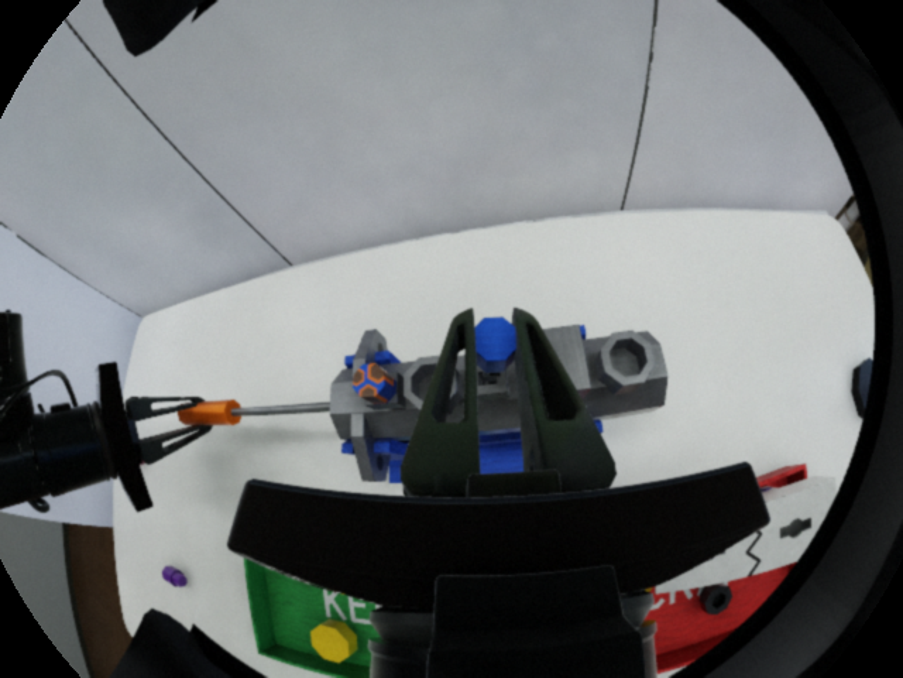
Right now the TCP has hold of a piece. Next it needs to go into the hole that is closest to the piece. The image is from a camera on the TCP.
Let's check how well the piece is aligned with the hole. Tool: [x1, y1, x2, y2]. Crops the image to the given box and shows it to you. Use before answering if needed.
[410, 270, 560, 420]
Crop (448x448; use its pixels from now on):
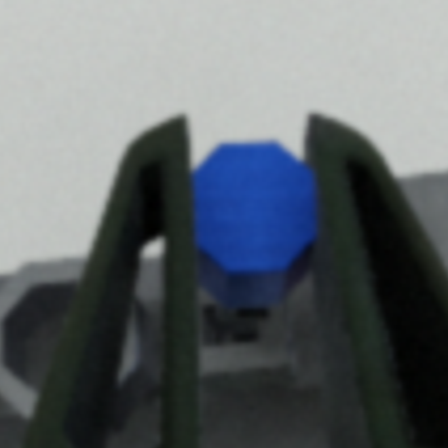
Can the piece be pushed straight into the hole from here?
Not yet. Swing the piece's top 7 degrees left and 4 degrees farther from the camera, pivoting on its bottom. Turn it 2 degrees counterclockwise, as seen from its top. Shift the piece 3.0 mm left and 1.6 mm closer to the camera. Then slide it straight in.
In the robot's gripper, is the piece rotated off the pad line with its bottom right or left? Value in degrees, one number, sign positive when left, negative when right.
-2
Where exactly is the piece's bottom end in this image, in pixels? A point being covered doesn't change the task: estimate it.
(242, 301)
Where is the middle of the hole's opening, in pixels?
(229, 323)
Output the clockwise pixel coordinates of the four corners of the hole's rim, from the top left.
(200, 305), (255, 299), (259, 340), (203, 347)
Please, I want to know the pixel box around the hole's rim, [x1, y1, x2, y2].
[200, 299, 259, 347]
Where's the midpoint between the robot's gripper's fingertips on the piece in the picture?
(246, 153)
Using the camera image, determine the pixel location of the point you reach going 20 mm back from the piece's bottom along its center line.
(246, 262)
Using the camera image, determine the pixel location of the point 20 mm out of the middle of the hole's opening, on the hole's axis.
(212, 284)
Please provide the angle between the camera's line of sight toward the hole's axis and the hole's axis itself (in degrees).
17
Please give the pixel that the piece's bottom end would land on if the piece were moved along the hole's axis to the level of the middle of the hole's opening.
(244, 306)
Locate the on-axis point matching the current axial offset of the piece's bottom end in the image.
(227, 317)
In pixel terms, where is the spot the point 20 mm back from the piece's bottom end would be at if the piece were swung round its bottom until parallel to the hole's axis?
(226, 259)
